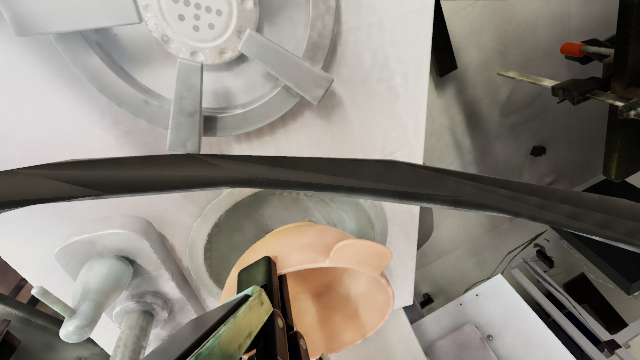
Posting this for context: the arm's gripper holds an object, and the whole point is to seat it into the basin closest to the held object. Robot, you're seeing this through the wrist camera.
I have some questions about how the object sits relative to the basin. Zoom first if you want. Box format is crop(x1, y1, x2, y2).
crop(140, 10, 480, 350)
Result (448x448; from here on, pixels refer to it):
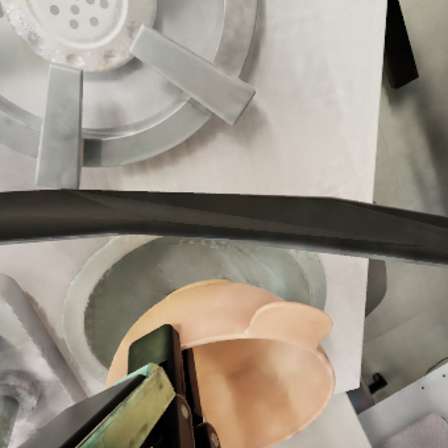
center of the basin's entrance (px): (203, 321)
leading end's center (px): (210, 322)
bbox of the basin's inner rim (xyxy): [85, 228, 309, 390]
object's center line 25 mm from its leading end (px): (216, 357)
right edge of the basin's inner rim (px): (310, 298)
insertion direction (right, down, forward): [-0.20, -0.54, 0.82]
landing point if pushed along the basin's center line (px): (209, 314)
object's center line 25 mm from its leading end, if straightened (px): (216, 354)
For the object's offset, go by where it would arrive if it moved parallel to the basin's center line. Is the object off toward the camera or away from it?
toward
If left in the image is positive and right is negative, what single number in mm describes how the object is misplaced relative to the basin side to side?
-4.1 mm
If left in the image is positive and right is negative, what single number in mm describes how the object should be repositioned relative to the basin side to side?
+4.1 mm
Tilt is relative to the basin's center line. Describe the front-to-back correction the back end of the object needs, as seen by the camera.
Leaning toward the camera
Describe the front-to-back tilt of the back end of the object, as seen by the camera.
Leaning away from the camera
